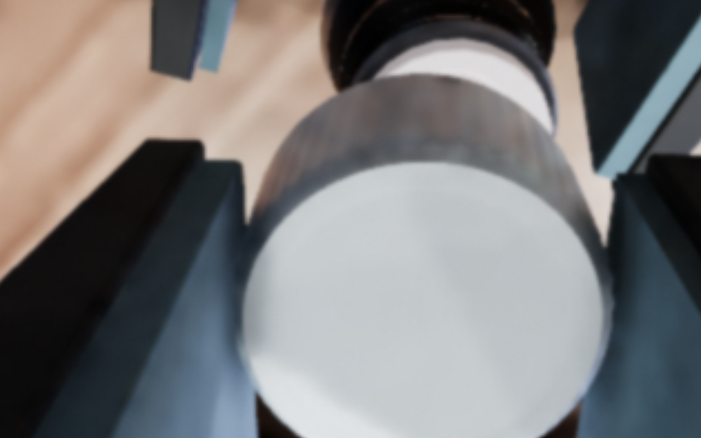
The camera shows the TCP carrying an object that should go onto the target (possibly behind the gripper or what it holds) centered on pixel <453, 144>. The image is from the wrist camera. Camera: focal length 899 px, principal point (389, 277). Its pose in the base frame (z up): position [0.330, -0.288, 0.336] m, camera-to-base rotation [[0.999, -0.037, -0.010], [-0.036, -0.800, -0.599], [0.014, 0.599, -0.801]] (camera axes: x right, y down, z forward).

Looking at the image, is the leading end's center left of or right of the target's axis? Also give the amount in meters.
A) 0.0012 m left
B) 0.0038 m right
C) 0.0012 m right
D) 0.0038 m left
D
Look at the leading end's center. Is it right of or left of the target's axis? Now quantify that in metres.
left, 0.0038 m
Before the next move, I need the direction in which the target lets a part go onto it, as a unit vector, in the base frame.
[0.00, 0.00, -1.00]
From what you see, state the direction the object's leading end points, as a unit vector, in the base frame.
[0.02, -0.16, -0.99]
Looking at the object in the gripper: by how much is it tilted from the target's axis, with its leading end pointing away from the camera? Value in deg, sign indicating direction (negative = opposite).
9
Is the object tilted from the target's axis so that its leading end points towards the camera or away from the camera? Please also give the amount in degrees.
away, 9°
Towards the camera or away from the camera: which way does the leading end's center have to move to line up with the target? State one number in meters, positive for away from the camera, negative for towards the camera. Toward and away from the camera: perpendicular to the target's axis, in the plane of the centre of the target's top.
-0.0048
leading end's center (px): (417, 232)
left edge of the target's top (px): (354, 155)
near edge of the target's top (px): (444, 49)
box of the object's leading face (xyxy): [255, 71, 580, 368]
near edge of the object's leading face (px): (398, 72)
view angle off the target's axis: 29°
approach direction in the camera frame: [-0.01, -0.60, 0.80]
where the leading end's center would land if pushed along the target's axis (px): (415, 196)
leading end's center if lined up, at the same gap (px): (458, 177)
